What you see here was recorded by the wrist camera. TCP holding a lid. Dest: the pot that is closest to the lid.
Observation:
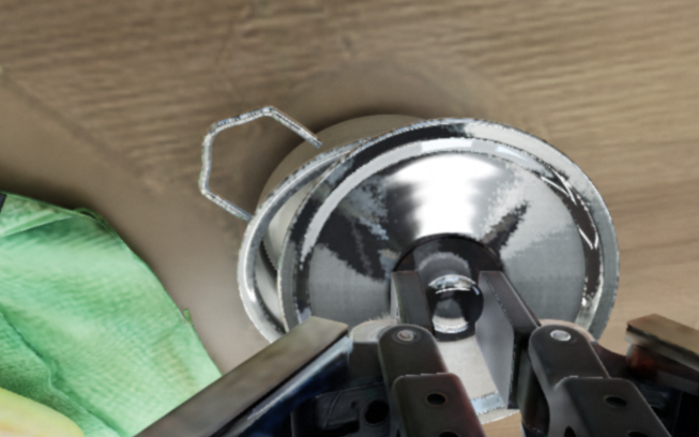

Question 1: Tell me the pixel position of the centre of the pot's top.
(390, 273)

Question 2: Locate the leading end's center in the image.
(445, 287)

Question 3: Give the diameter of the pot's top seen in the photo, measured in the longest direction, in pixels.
307 px

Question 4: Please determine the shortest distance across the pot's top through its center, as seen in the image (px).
233 px

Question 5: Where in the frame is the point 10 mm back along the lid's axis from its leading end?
(451, 302)

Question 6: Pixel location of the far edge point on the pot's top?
(426, 367)

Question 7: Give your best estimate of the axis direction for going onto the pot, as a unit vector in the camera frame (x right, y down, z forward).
[-0.13, -0.59, 0.79]

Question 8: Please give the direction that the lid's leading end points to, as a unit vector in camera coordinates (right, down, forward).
[0.01, -0.36, 0.93]

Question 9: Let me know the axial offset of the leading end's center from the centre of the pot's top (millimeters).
21.2 mm

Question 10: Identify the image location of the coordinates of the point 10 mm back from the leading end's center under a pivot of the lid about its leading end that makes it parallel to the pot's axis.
(455, 310)

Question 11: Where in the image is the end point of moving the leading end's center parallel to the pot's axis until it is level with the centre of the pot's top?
(428, 244)

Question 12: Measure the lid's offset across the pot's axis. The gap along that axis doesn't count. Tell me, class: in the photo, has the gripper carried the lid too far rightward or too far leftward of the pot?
It has carried it too far rightward.

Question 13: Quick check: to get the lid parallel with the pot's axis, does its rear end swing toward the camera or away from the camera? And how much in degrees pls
Away, 17°

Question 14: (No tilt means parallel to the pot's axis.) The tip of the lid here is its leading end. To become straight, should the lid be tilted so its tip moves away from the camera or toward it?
It should be tilted so its tip moves toward the camera.

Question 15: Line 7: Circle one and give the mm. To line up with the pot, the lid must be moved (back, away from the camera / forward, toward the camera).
Back, away from the camera, 6.5 mm

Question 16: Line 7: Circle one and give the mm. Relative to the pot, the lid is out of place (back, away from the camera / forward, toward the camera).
Forward, toward the camera, 6.5 mm

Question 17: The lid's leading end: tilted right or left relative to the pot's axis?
Right

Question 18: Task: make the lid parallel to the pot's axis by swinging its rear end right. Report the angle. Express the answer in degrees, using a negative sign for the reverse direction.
2

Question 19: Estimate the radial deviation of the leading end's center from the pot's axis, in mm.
16.1 mm
